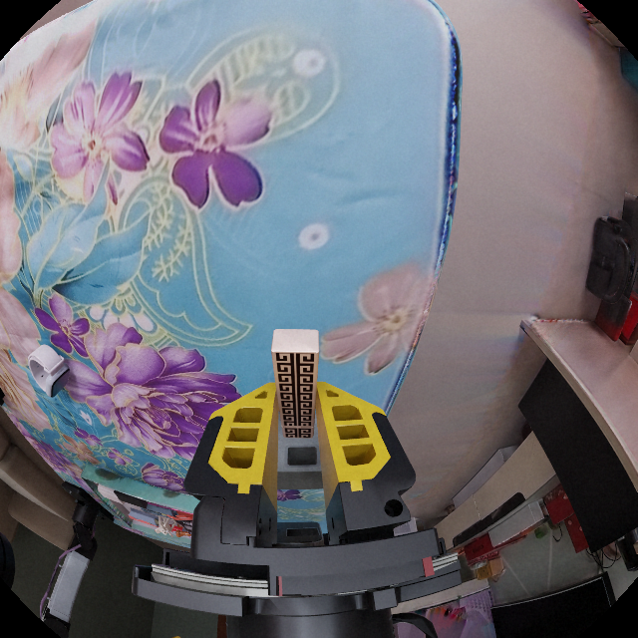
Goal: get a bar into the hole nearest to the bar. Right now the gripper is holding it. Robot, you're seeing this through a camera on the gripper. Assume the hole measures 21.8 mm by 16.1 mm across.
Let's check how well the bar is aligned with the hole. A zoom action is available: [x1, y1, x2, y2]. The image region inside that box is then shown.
[190, 330, 400, 540]
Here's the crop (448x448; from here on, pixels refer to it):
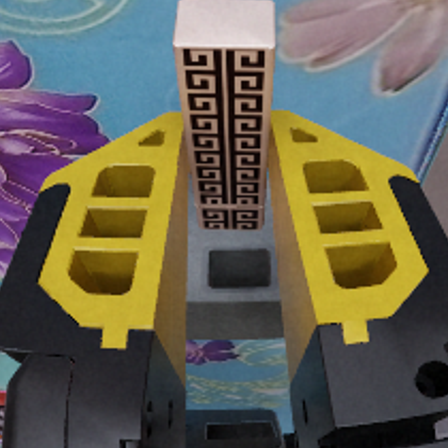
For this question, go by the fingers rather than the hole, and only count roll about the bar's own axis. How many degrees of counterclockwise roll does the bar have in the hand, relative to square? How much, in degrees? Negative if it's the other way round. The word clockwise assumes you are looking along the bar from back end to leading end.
-3.0
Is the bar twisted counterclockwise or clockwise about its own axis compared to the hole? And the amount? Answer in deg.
Clockwise, 1.5°
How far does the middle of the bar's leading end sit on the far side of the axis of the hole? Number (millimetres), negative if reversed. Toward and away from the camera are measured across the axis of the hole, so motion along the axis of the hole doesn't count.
-7
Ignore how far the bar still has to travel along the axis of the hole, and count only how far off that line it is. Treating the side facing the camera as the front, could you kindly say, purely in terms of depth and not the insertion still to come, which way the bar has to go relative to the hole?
Toward the back
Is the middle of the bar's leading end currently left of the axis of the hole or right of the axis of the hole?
Left
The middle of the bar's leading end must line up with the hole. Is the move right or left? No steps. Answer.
Right
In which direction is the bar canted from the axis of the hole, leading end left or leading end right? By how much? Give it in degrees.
Left, 0.4°
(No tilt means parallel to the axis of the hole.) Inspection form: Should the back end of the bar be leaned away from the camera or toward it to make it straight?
The back end should be leaned 9.8° away from the camera.
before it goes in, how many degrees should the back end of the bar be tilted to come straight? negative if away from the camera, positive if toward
-9.8°
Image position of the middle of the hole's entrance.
[239, 268]
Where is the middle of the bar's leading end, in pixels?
[230, 212]
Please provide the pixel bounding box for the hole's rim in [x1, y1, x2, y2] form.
[207, 248, 271, 288]
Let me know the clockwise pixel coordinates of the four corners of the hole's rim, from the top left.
[208, 249], [269, 248], [271, 287], [207, 288]
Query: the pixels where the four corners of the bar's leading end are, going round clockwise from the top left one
[200, 192], [261, 194], [262, 232], [198, 231]
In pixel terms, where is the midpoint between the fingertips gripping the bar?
[227, 123]
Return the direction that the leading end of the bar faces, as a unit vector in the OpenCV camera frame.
[-0.04, 0.74, 0.67]
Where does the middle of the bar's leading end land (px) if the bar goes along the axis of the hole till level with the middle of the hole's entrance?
[235, 286]
